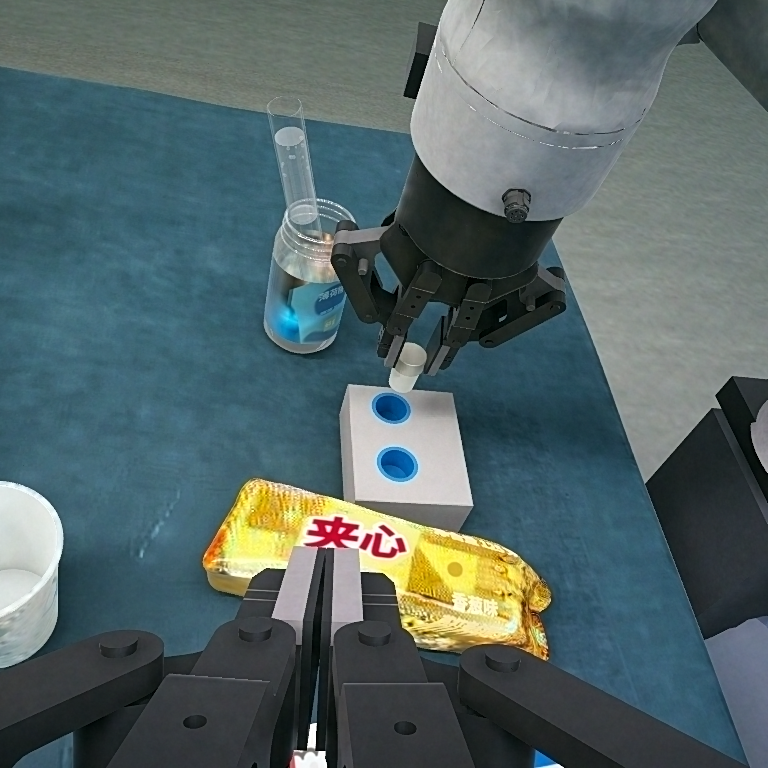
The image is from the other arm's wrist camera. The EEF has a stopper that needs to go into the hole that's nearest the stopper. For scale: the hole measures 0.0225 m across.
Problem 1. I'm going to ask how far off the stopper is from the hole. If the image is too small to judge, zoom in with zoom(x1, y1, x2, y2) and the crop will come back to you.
zoom(330, 330, 470, 470)
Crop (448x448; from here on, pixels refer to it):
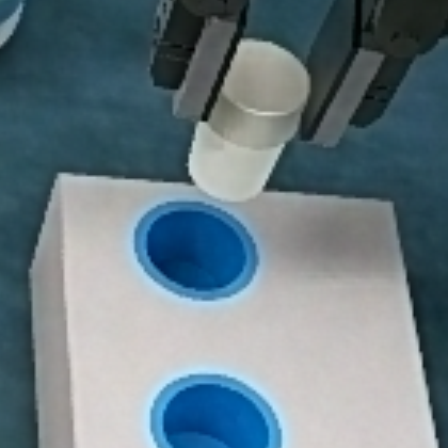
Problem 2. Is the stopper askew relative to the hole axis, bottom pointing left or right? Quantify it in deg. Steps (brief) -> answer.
Bottom at (225, 173)
30 mm back along its center line: (262, 75)
If it were straight, that would be at (261, 75)
The difference has a component of 0.5 px right
At about 5.02 px/mm, that's 0.5 / 5.02 = 0.1 mm
Its rear end leans asin(0.1 / 30) = 0° that way
So: 0°
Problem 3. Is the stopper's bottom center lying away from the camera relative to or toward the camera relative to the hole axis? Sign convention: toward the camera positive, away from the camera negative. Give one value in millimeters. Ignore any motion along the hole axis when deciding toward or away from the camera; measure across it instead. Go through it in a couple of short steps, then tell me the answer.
Bottom at (225, 173), hole at (196, 249)
Gap along the axis ≈ 29.6 mm
Pushed straight in, it lands at (193, 260)
Its miss has a component of 11.3 px toward the camera
Scale that way ≈ 3.44 px/mm
Offset = 11.3 / 3.44 = 3.3 mm
So: +3.3
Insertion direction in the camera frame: [-0.22, 0.65, 0.73]
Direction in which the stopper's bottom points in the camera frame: [-0.22, 0.65, 0.73]
